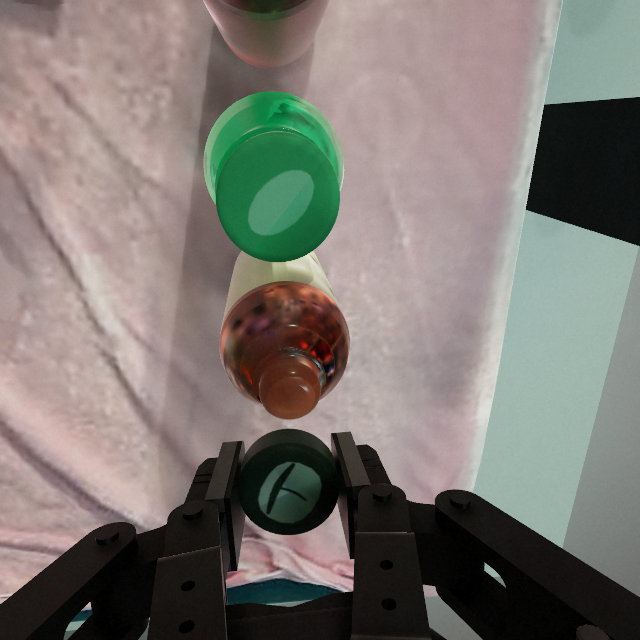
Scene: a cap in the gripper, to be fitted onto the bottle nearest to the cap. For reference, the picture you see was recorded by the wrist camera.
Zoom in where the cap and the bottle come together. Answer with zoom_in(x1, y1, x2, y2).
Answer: zoom_in(180, 330, 380, 530)
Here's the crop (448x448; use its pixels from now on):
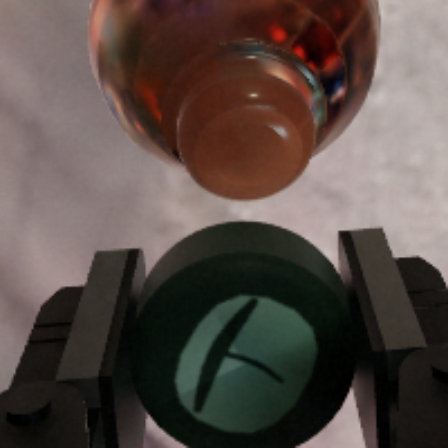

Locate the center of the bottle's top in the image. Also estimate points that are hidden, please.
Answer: (248, 155)

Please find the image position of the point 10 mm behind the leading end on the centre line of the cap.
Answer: (246, 345)

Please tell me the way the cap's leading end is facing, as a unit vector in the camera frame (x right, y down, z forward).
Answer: [-0.09, -0.13, 0.99]

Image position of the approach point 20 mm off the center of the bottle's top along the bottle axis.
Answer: (254, 222)

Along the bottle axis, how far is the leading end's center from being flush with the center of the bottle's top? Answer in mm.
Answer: 39.9 mm

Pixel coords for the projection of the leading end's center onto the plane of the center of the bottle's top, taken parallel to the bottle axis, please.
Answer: (235, 161)

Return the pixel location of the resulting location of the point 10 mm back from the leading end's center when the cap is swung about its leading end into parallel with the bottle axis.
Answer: (248, 362)

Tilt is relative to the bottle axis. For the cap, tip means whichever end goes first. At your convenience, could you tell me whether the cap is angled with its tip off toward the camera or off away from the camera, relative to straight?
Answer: Away

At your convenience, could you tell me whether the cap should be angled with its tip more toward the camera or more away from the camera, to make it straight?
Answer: Toward
